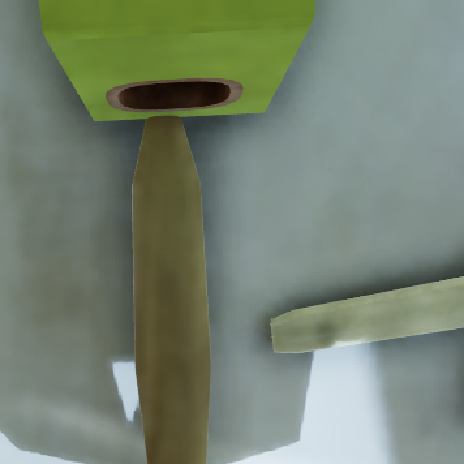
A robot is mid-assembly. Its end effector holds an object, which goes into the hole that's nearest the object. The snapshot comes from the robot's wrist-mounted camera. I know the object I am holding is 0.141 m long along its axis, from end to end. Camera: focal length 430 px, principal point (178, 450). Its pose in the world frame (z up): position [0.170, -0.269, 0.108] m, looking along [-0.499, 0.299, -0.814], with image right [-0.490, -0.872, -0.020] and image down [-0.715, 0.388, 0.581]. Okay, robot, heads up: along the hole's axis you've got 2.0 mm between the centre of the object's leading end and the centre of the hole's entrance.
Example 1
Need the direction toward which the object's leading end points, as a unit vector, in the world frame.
[0.85, -0.43, -0.29]
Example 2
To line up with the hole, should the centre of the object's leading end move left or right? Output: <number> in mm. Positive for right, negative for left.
1.6
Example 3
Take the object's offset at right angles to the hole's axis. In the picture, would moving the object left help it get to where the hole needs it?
No
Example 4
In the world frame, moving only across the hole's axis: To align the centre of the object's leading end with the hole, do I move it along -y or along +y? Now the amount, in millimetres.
1.7 mm -y
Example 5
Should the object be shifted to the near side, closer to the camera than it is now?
Yes
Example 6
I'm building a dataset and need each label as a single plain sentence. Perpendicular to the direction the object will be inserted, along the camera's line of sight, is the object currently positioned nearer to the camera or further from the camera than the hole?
It is positioned further from the camera.
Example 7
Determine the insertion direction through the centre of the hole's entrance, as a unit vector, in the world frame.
[0.87, -0.44, -0.22]
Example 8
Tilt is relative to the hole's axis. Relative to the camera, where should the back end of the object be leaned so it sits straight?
Away from the camera
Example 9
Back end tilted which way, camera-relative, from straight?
Toward the camera.
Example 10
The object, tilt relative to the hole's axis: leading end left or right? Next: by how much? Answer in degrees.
0°
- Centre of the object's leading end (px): (163, 121)
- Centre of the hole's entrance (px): (174, 96)
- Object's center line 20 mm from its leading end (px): (169, 275)
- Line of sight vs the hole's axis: 73°
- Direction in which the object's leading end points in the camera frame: [-0.04, -0.95, -0.32]
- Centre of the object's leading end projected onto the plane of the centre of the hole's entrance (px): (163, 103)
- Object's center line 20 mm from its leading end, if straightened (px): (170, 276)
